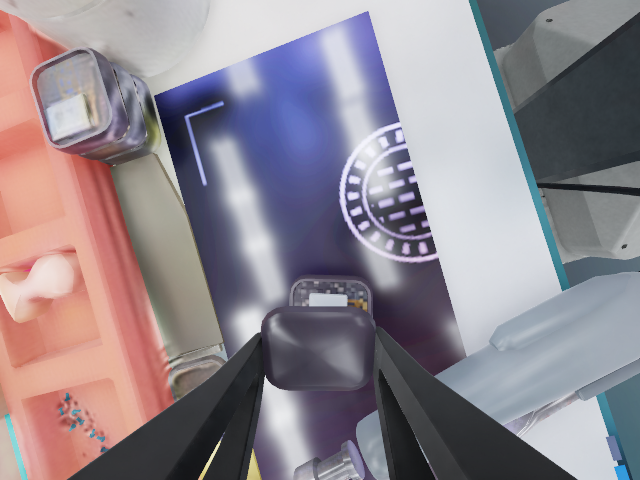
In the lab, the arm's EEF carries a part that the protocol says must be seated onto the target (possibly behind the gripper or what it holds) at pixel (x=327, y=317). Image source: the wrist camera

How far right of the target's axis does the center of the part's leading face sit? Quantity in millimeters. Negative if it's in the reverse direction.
0.0
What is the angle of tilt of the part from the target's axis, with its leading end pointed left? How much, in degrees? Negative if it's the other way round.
10.0
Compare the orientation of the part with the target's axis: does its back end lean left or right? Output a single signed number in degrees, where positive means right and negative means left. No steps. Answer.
10.0
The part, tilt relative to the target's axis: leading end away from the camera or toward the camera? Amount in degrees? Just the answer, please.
toward, 12.0°
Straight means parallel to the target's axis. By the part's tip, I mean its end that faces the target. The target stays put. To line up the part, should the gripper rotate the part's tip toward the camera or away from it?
Rotate the tip 12.0° away from the camera.
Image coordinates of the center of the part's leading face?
(318,347)
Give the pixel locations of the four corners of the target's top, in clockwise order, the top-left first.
(308,293), (347,295), (346,342), (307,339)
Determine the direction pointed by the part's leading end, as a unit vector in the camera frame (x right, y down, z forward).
[0.01, -0.27, 0.96]
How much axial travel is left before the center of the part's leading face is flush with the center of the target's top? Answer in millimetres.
38.7 mm
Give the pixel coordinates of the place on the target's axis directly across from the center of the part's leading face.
(318,348)
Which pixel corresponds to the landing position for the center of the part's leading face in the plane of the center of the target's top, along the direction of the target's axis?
(327,316)
